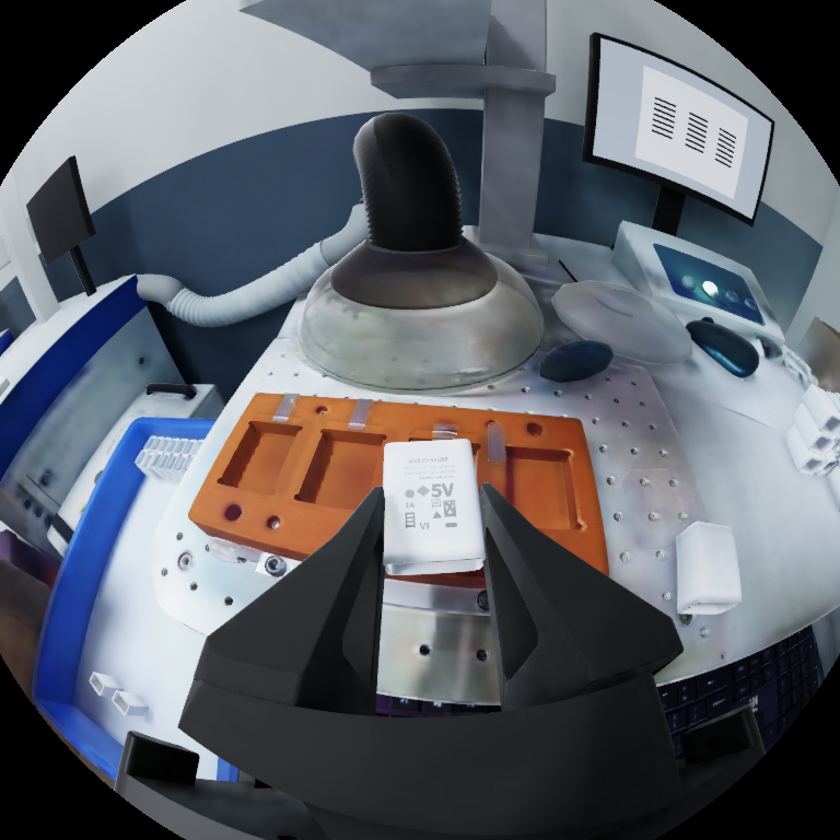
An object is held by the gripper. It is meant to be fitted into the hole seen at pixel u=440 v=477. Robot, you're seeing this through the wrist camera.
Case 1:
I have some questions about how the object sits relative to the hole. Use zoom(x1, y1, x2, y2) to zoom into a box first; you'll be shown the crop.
zoom(170, 340, 560, 730)
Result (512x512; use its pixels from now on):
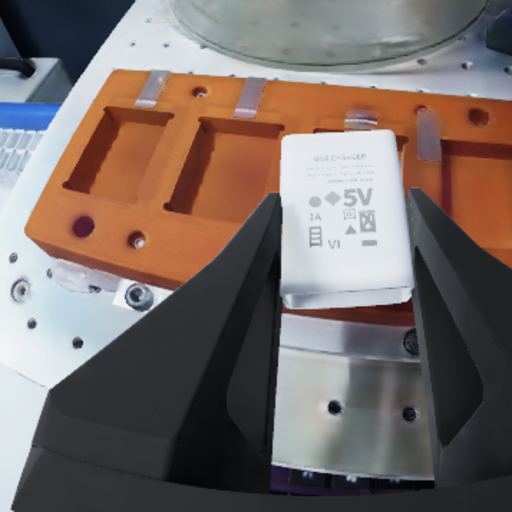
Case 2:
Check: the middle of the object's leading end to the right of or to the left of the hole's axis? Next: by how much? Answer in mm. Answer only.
3.3 mm left
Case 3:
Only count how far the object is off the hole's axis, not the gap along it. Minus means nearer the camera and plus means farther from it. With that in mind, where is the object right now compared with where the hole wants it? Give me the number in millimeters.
-29.2 mm
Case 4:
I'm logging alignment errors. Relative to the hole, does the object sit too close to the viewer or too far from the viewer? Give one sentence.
It sits too close to the viewer.
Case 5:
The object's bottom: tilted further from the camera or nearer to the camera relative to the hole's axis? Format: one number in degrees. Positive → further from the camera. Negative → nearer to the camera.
7
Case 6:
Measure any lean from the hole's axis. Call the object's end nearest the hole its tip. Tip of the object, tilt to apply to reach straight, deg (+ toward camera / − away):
7°
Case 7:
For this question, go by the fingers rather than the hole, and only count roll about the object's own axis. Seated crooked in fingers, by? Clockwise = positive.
-2°
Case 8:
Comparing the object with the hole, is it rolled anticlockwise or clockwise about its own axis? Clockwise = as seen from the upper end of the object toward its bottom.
Anticlockwise
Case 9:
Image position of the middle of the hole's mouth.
(355, 180)
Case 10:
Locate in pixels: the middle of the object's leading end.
(342, 233)
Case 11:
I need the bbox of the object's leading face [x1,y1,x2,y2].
[288, 164, 403, 309]
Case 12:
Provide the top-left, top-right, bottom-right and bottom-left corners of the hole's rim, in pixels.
(313, 126), (408, 135), (404, 243), (292, 231)
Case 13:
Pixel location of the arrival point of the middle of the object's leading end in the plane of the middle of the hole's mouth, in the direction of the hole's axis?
(342, 252)
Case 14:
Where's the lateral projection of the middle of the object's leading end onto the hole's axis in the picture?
(356, 156)
